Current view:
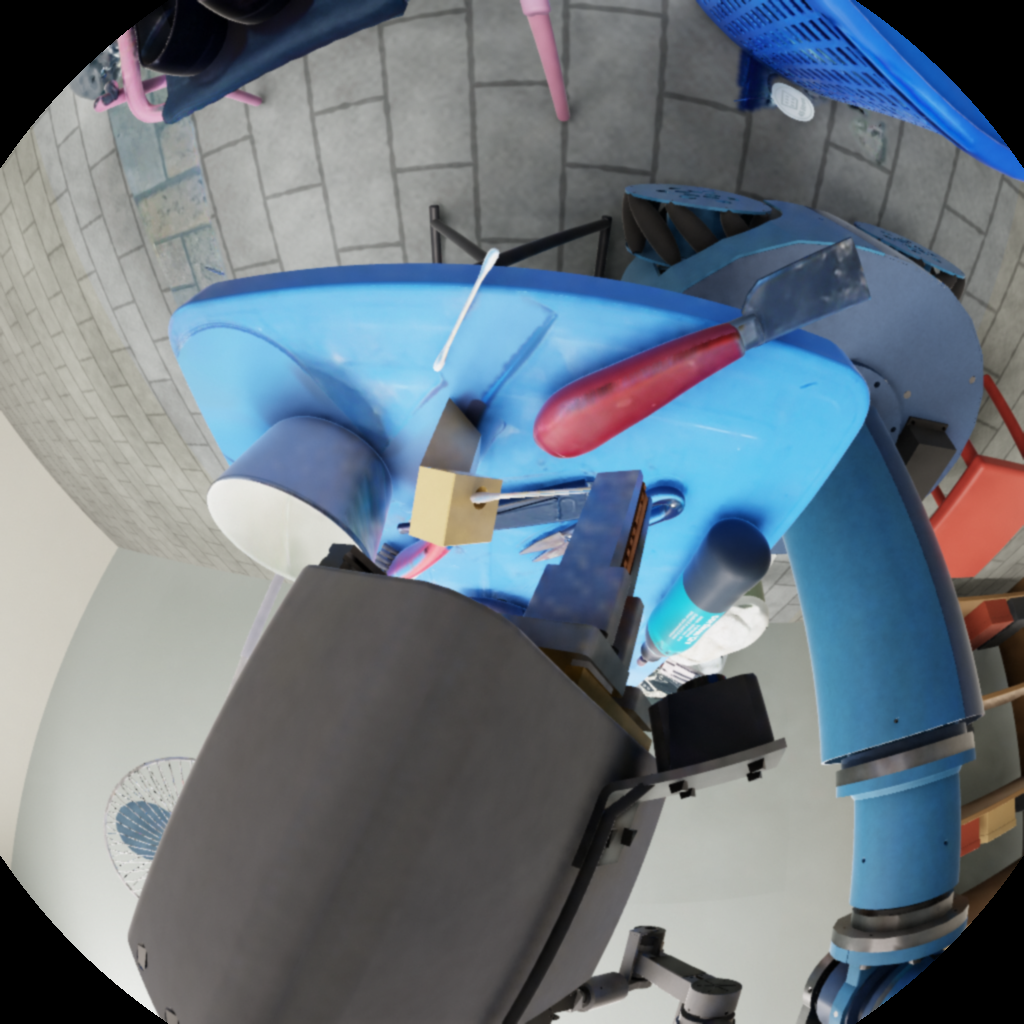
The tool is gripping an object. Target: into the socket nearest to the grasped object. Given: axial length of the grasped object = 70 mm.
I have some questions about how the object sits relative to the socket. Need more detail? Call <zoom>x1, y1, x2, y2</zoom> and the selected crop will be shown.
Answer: <zoom>440, 430, 560, 550</zoom>
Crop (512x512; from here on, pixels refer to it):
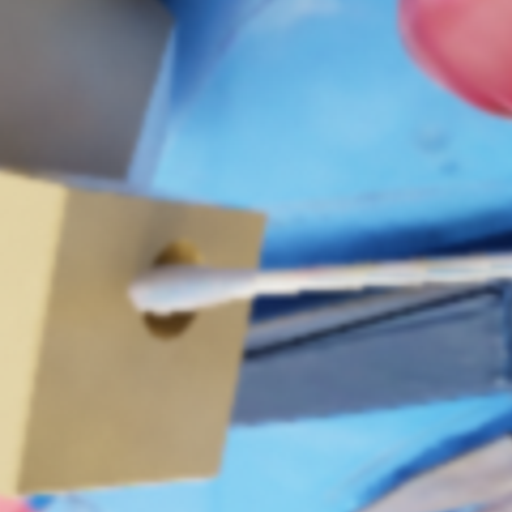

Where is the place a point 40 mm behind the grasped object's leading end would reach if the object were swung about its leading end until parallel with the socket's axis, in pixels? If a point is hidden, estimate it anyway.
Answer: (494, 382)

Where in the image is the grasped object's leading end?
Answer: (134, 291)

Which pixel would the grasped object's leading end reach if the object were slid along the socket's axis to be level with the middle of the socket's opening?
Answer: (131, 290)

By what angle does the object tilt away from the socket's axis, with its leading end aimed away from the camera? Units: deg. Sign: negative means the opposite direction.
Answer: 3

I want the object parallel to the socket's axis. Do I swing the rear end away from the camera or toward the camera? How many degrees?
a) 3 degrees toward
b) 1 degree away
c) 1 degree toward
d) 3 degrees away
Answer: d

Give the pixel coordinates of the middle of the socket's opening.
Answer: (174, 290)

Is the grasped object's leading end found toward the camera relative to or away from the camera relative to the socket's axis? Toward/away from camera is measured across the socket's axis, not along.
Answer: toward

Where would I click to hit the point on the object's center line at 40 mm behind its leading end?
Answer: (497, 263)
